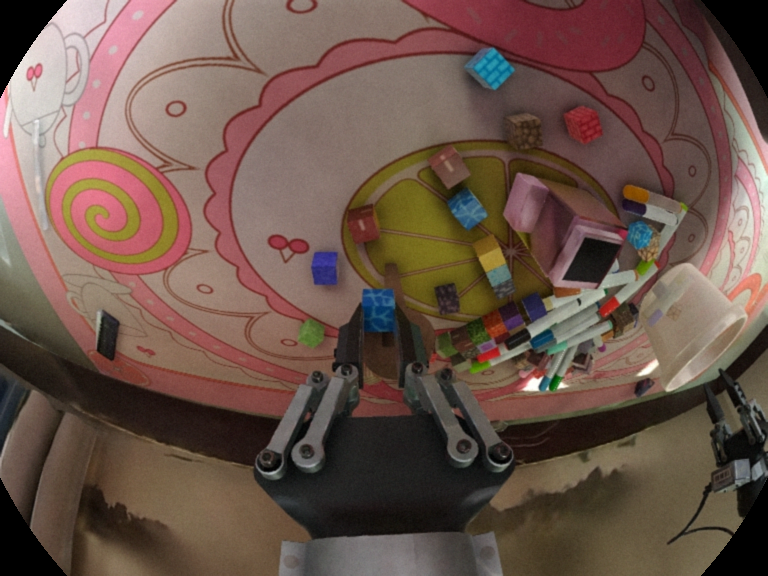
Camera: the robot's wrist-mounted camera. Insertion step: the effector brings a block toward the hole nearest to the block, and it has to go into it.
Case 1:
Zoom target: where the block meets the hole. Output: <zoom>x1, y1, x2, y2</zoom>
<zoom>300, 280, 410, 390</zoom>
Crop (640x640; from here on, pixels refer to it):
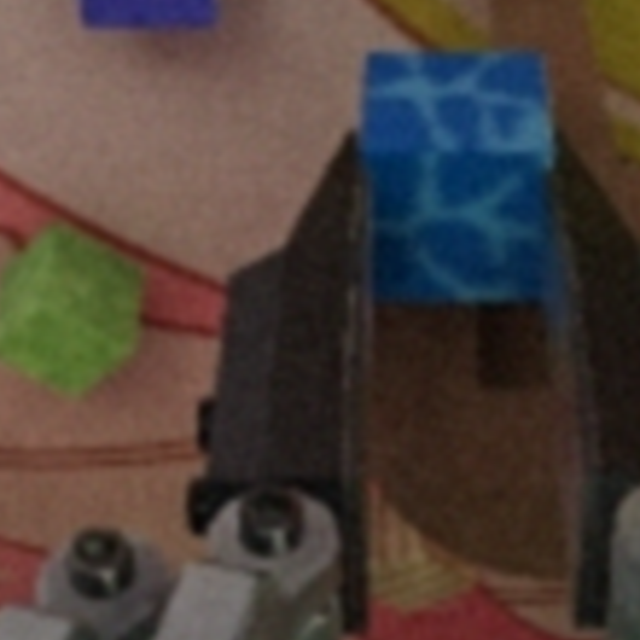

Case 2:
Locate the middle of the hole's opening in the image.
x=568, y=313

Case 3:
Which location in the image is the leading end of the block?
x=454, y=246

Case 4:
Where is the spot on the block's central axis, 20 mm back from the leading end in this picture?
x=455, y=98

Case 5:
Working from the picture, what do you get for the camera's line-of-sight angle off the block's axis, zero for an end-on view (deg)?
51.6°

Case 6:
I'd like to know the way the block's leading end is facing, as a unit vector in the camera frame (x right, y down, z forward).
[-0.02, 0.85, 0.53]

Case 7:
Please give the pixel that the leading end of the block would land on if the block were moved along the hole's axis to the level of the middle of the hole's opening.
x=453, y=299

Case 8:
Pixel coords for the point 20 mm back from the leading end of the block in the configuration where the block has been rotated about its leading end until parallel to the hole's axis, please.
x=456, y=121

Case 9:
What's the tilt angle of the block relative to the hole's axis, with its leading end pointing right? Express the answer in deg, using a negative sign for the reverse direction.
1.0

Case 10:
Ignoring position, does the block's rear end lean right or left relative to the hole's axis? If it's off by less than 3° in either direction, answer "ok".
ok

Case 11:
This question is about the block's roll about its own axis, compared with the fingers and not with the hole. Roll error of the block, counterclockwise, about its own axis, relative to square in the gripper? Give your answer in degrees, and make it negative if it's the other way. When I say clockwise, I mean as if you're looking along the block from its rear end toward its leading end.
-0.7

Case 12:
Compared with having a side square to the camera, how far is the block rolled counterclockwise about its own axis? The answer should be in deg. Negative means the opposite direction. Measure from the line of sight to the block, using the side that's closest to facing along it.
1.0

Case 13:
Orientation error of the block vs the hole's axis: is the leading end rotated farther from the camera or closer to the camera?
Closer

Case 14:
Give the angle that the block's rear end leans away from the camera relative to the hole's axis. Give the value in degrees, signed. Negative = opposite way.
11.0

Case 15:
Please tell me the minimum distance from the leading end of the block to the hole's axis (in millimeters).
13.5 mm

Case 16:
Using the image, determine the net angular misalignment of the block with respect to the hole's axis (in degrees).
11.1°
